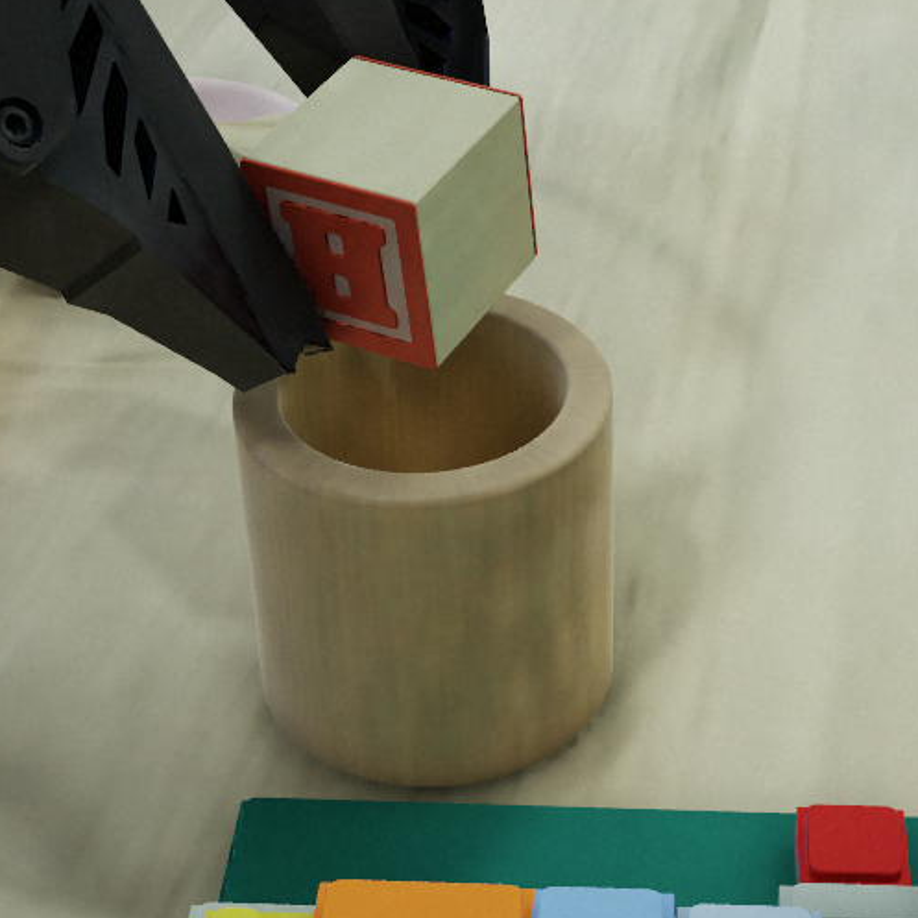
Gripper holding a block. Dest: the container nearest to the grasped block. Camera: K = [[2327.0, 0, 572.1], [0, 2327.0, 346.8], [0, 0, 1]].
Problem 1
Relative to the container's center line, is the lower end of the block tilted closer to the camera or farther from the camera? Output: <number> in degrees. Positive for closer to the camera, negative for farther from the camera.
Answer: -4
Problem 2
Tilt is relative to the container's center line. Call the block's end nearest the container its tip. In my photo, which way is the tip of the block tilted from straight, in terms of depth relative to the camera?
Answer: Away from the camera
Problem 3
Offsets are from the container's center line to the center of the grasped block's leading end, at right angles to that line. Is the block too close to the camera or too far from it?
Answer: Too far
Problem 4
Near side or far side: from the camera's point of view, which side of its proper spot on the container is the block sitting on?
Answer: Far side
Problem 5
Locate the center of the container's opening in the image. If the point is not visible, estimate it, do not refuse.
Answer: [423, 384]
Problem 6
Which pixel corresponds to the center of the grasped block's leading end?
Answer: [405, 288]
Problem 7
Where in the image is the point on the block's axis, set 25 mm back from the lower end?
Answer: [385, 149]
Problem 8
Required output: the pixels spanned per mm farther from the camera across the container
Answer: 3.7
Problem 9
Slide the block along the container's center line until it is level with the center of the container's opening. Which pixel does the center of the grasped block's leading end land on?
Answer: [410, 380]
